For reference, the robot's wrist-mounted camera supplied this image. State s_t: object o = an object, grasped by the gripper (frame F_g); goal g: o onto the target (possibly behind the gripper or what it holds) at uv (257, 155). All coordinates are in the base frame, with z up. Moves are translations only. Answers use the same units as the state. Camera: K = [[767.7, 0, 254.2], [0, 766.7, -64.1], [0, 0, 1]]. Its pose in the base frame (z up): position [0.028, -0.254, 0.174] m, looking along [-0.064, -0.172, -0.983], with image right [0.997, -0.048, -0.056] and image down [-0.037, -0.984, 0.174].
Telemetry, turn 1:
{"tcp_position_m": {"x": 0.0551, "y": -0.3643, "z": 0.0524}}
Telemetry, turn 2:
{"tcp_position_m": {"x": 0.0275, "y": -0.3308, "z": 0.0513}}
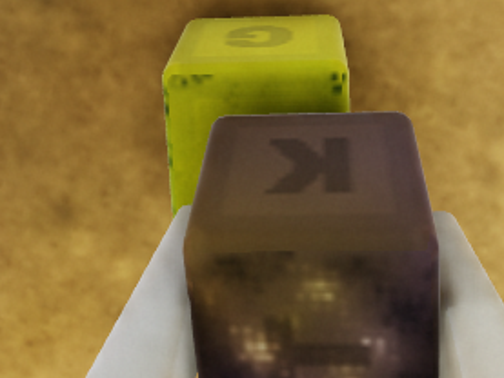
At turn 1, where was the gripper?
{"x": 0.0551, "y": -0.3643, "z": 0.0524}
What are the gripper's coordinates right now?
{"x": 0.0275, "y": -0.3308, "z": 0.0513}
